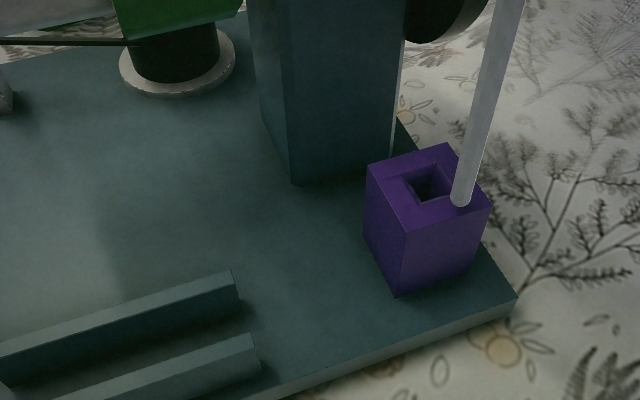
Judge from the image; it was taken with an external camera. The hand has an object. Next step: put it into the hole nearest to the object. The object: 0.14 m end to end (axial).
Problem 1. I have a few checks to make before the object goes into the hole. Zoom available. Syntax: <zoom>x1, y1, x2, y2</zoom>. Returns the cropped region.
<zoom>340, 130, 540, 330</zoom>
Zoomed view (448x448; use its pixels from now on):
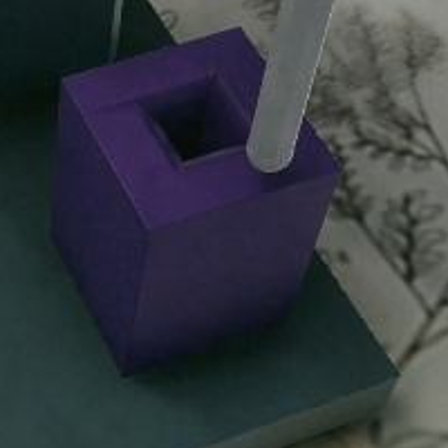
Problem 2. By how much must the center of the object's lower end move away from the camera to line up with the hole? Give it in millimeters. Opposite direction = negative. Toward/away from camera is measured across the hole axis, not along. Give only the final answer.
6.6
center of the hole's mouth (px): (197, 121)
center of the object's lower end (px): (266, 163)
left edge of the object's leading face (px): (245, 159)
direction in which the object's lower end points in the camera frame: [0.03, 0.63, 0.77]
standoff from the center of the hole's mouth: 2.7 mm
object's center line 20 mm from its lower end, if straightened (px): (299, 45)
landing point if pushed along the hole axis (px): (262, 177)
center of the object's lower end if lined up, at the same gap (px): (200, 106)
